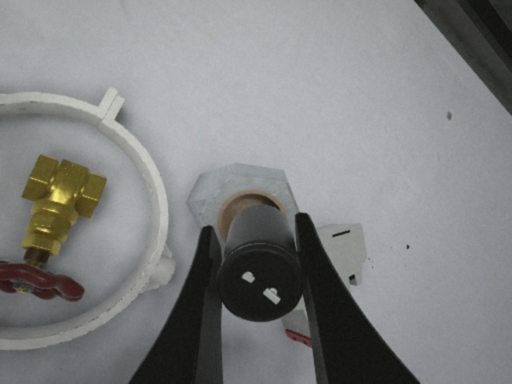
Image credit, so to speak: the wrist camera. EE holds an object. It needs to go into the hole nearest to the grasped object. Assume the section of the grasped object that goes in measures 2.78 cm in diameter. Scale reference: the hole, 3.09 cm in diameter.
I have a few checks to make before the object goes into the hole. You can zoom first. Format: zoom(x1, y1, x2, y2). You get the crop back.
zoom(190, 120, 350, 280)
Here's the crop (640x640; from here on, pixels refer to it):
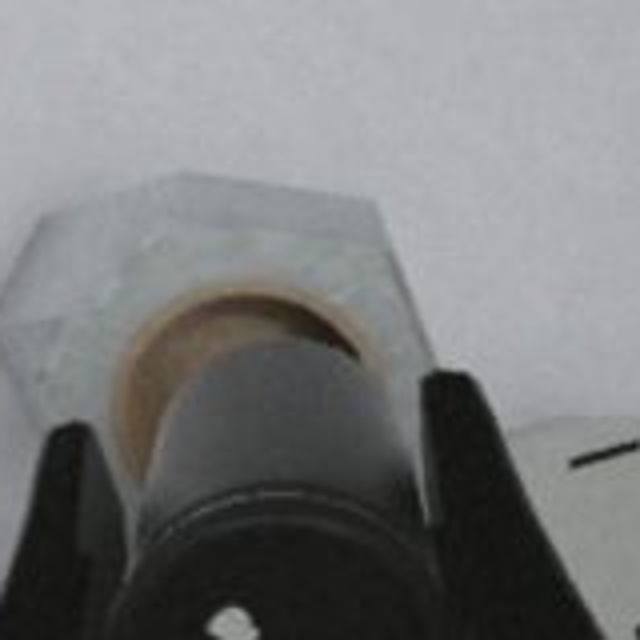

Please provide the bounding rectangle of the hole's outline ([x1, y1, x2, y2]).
[125, 294, 373, 524]

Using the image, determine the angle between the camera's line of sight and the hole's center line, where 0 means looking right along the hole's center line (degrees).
23°

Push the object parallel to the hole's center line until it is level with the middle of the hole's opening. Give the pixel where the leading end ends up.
(283, 389)

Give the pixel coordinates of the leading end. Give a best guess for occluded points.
(282, 451)

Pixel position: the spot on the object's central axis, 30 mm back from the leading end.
(281, 583)

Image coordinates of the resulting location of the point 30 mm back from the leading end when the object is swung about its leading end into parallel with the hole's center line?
(281, 587)

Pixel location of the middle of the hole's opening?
(249, 412)

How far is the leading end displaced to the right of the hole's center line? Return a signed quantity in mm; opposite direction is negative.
+4.1

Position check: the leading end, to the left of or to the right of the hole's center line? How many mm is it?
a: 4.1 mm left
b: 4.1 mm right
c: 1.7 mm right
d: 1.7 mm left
b

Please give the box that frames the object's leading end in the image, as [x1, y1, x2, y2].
[159, 334, 406, 563]

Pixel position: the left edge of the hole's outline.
(125, 407)

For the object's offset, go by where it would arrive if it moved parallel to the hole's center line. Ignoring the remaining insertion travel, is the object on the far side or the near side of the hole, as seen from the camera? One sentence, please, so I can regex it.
It is on the near side.

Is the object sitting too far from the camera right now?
No

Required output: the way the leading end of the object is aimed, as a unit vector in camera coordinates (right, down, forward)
[0.02, -0.29, 0.96]
